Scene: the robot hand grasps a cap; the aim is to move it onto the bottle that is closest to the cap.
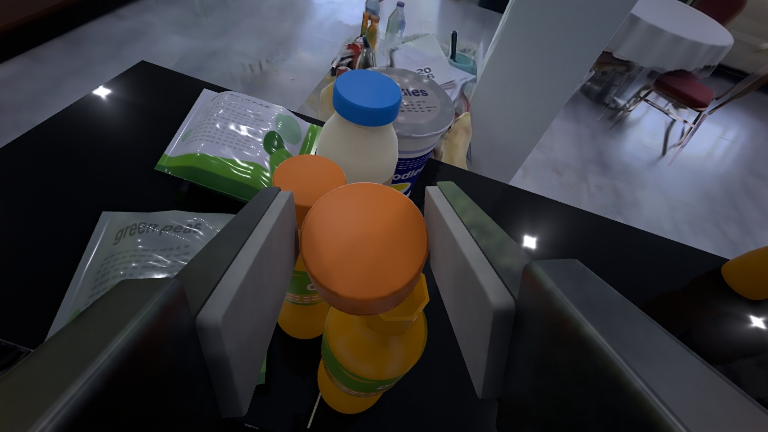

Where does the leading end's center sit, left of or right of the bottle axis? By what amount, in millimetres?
left, 12.6 mm
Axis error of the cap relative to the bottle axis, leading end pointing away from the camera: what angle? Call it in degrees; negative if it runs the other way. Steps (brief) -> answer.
If it were straight, the cap would be seen about 31° from end-on
It's seen about 19° from end-on
Its tail end leans 31 - 19 = 12° toward the camera, so its leading end points away from the camera
So: +12
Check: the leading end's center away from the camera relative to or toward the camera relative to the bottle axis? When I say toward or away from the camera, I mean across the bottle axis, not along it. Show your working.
Leading end at (365, 259), bottle at (395, 287)
Gap along the axis ≈ 29.2 mm
Pushed straight on, it lands at (353, 299)
Its miss has a component of 27.4 px toward the camera
Scale that way ≈ 2.51 px/mm
Offset = 27.4 / 2.51 = 10.9 mm
So: toward
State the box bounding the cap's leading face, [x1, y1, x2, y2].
[309, 210, 420, 316]
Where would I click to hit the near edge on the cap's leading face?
(343, 312)
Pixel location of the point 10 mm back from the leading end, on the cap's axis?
(365, 246)
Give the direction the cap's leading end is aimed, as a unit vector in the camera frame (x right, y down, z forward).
[-0.04, 0.45, 0.89]
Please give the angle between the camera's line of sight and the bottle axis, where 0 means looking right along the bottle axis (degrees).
28°
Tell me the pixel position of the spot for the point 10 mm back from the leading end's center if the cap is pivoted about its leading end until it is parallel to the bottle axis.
(370, 241)
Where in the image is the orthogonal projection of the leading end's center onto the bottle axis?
(415, 246)
